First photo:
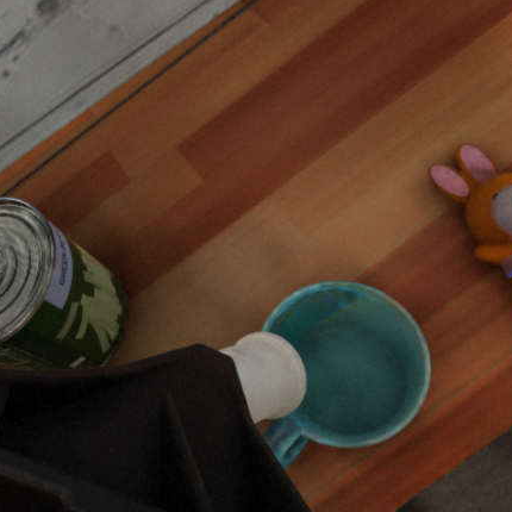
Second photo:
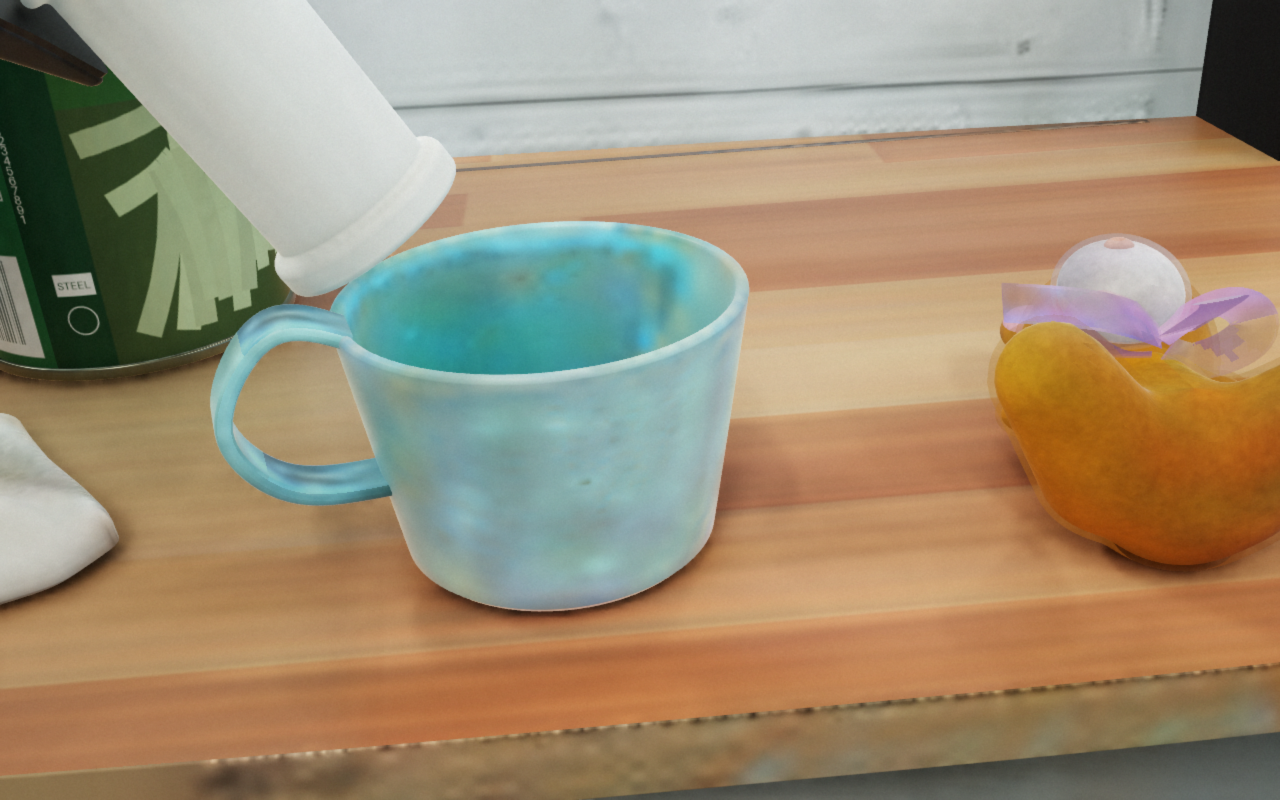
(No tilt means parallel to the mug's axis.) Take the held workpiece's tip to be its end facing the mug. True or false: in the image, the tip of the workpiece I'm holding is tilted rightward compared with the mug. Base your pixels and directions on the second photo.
True

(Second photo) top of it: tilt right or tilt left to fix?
right

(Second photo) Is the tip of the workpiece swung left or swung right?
It's swung right.

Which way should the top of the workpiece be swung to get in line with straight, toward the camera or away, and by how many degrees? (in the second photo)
Away from the camera, 3°

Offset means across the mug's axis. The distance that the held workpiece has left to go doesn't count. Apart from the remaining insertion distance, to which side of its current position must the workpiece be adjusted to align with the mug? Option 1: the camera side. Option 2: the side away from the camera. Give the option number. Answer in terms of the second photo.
1

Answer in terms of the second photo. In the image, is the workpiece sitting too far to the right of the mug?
No

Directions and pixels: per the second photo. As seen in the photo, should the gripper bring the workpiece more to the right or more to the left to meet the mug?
It should bring it more to the right.
